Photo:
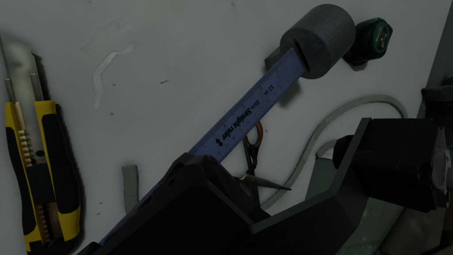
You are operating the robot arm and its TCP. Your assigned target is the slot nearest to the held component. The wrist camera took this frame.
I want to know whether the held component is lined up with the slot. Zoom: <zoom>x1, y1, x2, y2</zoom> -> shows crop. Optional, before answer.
<zoom>220, 10, 330, 120</zoom>
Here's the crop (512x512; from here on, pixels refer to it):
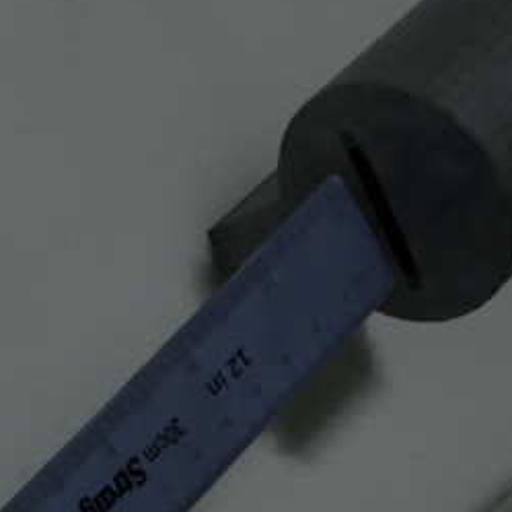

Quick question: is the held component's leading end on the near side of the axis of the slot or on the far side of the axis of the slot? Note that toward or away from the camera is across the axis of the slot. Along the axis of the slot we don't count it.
Far side

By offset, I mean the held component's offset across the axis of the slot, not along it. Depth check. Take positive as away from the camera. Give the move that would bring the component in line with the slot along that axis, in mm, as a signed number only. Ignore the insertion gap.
-1.5

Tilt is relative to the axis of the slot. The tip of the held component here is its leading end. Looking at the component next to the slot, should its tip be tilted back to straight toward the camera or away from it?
Its tip should be tilted back away from the camera.

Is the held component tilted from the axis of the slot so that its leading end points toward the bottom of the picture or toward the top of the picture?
Up

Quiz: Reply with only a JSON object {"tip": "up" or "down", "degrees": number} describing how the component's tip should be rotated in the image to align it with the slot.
{"tip": "down", "degrees": 2}

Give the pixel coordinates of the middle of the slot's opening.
(384, 213)

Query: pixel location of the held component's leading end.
(368, 228)

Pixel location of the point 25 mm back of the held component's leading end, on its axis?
(299, 301)

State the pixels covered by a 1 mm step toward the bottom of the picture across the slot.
4.5

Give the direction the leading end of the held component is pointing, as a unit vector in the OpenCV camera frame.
[0.68, -0.71, 0.19]

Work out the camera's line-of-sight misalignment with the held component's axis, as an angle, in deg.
51

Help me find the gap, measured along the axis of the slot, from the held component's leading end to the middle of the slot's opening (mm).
4.3

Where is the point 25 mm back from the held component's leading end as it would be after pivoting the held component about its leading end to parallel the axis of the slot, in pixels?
(297, 297)
